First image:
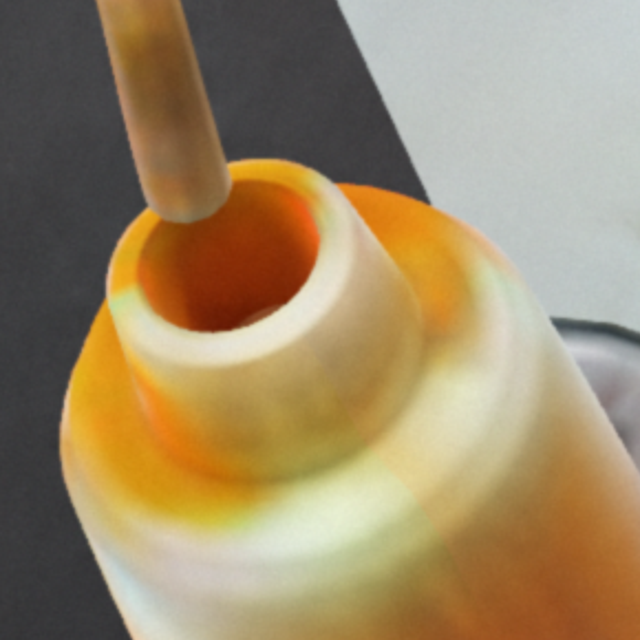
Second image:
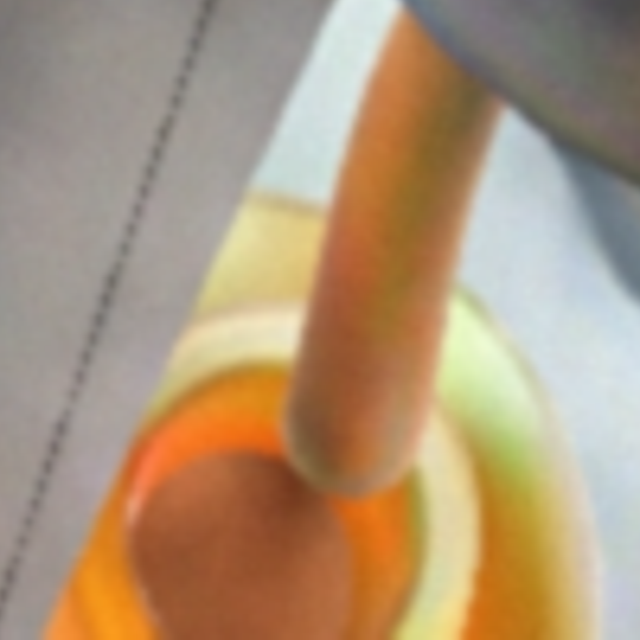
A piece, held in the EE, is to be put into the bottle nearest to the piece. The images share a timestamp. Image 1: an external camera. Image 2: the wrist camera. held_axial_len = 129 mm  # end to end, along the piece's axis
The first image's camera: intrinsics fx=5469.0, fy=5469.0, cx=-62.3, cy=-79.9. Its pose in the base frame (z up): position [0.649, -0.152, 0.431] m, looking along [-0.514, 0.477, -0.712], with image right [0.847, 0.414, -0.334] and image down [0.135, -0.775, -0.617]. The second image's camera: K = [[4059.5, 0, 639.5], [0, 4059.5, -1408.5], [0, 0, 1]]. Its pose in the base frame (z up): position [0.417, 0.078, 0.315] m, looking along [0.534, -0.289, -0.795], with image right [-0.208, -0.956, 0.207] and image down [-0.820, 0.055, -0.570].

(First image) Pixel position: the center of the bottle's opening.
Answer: (229, 257)
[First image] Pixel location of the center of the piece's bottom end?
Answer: (191, 193)
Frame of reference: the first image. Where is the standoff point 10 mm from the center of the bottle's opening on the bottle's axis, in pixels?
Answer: (191, 183)
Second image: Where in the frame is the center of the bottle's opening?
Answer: (277, 521)
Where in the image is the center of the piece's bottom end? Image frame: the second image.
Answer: (349, 426)
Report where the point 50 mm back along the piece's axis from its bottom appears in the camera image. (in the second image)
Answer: (563, 40)
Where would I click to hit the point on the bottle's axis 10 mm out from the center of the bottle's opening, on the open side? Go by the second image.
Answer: (306, 480)
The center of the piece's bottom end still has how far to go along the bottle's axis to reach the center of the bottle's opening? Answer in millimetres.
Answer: 12 mm
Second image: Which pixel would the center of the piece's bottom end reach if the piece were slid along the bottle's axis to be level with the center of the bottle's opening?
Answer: (312, 478)
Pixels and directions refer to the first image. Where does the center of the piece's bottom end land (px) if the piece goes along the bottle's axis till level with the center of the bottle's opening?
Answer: (237, 281)
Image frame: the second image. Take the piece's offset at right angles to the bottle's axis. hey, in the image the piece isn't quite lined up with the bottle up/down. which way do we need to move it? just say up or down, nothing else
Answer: down
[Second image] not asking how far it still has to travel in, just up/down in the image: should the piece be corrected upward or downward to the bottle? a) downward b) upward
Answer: a
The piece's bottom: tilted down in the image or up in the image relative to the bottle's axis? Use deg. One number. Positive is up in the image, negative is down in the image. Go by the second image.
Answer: -4
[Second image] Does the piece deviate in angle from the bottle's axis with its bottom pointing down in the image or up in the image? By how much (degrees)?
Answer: down, 4 deg
